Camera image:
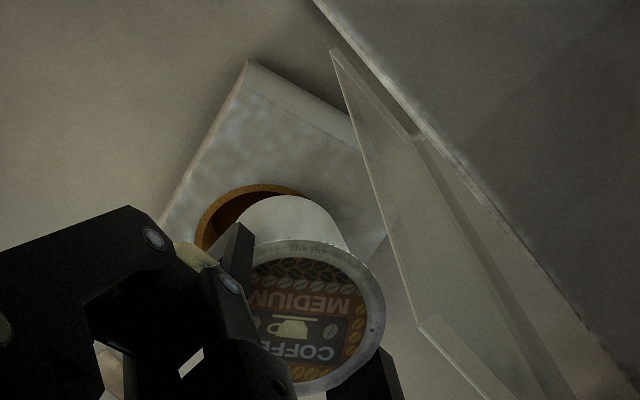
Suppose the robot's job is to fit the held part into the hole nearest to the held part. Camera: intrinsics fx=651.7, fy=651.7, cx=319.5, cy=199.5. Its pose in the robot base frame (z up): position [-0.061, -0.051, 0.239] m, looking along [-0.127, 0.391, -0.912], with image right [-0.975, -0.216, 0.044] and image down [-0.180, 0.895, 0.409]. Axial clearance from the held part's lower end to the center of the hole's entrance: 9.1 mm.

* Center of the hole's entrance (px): (264, 248)
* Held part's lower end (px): (284, 244)
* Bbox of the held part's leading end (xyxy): [228, 194, 339, 292]
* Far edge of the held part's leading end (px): (282, 292)
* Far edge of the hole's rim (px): (262, 301)
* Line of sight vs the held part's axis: 28°
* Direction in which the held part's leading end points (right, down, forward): [-0.10, -0.41, 0.91]
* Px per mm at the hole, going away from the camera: 2.5
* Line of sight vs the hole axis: 28°
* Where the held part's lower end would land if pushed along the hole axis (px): (284, 232)

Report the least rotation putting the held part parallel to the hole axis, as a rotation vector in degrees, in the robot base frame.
[-1, 3, 0]

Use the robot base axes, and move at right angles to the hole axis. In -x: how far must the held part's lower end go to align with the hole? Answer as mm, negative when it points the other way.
-5.6

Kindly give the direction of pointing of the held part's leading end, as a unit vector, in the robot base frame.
[0.06, 0.01, -1.00]

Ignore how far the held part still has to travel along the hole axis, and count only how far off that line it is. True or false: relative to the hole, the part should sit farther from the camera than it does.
True

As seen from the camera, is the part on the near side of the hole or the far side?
near

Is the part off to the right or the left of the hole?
It's off to the right.

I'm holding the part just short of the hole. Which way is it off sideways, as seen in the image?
Right.

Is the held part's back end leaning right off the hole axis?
Yes

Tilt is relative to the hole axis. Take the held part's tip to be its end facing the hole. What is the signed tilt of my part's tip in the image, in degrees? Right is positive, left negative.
-3°
